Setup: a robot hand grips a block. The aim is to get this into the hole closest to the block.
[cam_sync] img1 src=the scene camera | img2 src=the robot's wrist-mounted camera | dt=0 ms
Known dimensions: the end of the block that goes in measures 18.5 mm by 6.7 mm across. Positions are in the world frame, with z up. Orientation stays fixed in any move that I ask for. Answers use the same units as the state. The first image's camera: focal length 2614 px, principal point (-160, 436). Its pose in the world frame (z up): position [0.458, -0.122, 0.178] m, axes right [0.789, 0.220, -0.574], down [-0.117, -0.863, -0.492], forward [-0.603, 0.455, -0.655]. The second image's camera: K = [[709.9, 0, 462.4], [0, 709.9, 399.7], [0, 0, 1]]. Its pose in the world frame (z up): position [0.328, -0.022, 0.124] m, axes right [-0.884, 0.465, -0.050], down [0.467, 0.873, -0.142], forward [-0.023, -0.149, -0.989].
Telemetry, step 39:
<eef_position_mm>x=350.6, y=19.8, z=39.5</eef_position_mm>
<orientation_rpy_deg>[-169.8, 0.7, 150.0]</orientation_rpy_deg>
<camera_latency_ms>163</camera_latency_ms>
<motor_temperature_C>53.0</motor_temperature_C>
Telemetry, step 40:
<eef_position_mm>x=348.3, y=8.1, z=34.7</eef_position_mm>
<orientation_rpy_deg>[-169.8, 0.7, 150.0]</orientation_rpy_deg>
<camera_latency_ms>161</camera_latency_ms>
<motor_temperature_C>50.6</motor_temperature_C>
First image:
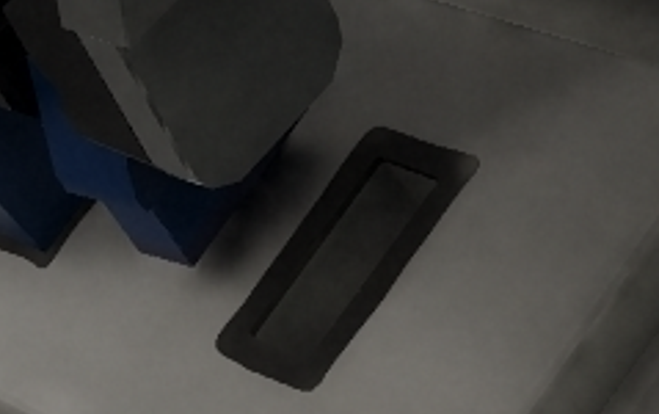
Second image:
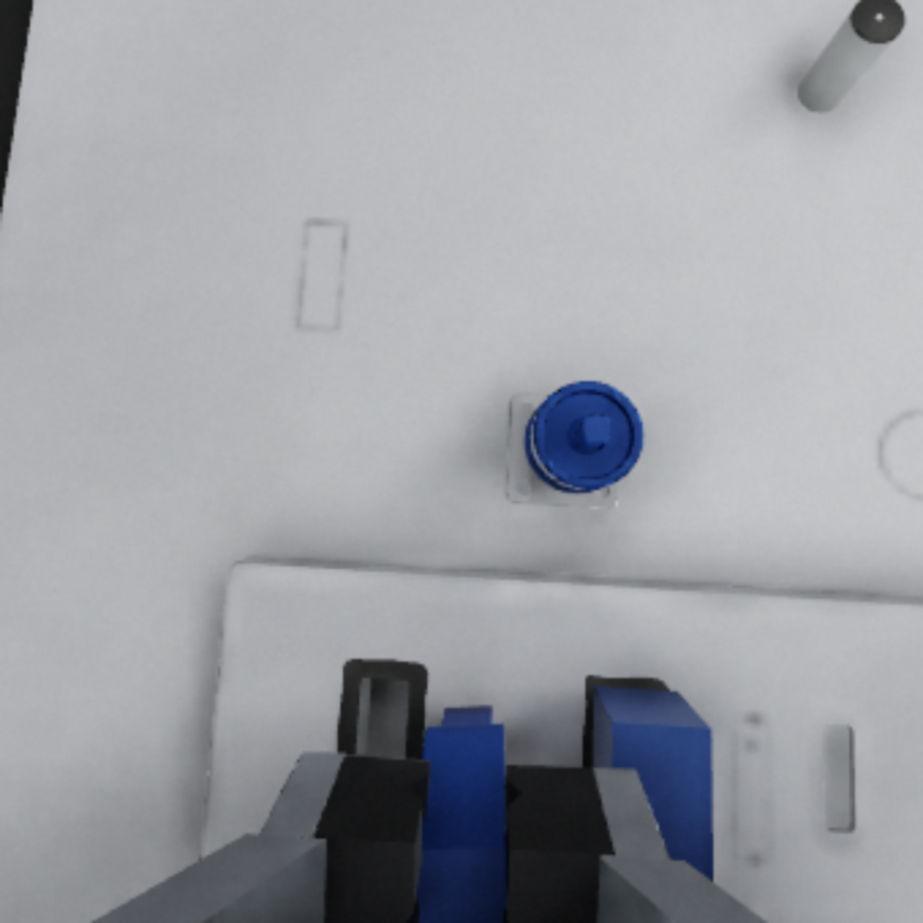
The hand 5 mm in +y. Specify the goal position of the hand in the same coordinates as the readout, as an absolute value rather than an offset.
x=348.3, y=13.1, z=34.7
